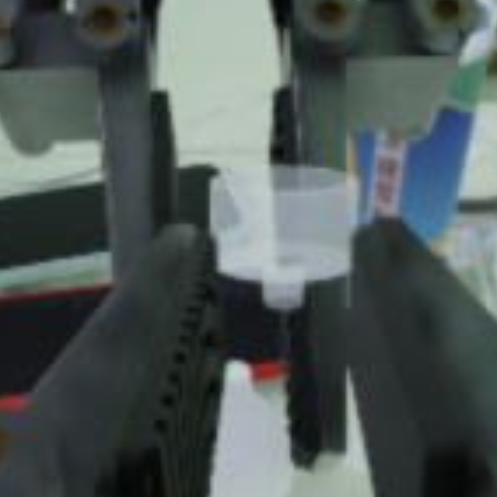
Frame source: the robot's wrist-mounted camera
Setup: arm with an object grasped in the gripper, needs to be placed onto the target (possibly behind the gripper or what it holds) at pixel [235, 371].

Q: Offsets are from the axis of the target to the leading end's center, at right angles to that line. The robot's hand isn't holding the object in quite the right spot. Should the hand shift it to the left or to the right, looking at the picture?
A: It should shift it to the left.
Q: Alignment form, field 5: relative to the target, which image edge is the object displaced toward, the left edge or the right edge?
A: Right edge
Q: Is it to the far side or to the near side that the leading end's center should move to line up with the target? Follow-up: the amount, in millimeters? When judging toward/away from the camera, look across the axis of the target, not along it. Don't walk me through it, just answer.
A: 1.8 mm to the far side
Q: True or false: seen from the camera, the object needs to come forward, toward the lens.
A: False
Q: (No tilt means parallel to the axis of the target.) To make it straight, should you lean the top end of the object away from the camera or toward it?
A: toward
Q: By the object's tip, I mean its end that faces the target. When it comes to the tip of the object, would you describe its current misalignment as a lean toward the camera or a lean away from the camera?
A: Toward
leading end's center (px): x=283, y=303
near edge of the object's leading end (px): x=283, y=309
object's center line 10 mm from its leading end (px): x=283, y=231
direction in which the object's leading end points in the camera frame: [0.00, 0.87, 0.49]
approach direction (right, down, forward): [0.00, 0.64, 0.77]
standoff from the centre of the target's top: 15.2 mm
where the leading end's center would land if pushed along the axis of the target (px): x=281, y=379
